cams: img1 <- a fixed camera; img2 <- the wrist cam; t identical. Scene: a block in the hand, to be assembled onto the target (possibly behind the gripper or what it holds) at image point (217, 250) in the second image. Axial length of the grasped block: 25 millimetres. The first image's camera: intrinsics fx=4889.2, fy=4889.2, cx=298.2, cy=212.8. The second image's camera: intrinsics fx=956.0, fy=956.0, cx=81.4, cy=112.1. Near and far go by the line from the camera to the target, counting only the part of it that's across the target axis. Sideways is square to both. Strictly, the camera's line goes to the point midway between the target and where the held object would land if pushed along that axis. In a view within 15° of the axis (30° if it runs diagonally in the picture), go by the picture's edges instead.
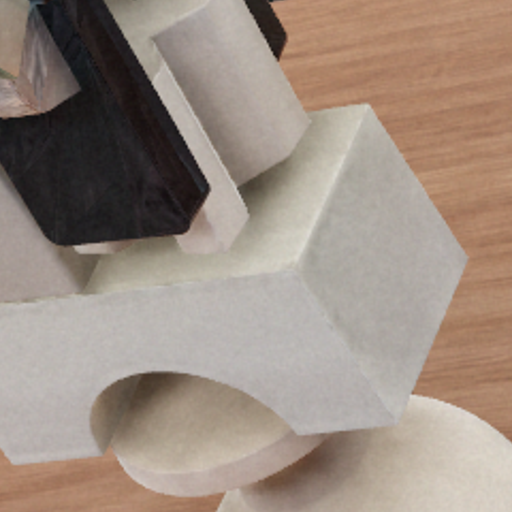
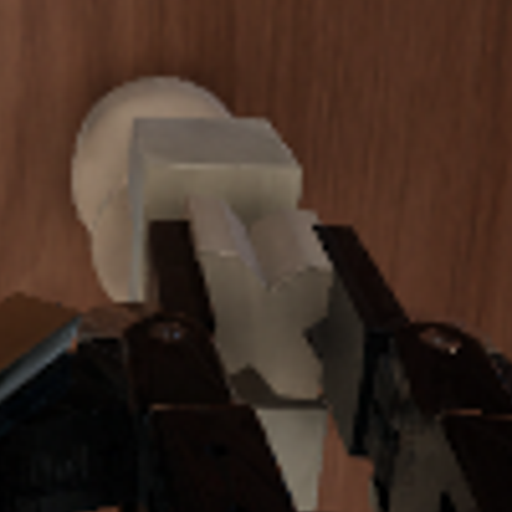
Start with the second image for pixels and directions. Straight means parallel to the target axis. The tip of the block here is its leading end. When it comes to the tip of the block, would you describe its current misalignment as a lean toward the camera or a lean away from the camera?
Away
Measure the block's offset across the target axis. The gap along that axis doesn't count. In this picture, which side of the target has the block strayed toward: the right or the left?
It has strayed toward the right.
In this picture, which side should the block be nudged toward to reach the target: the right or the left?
It should be nudged toward the left.
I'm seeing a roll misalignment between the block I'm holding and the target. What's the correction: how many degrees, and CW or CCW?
6° CCW
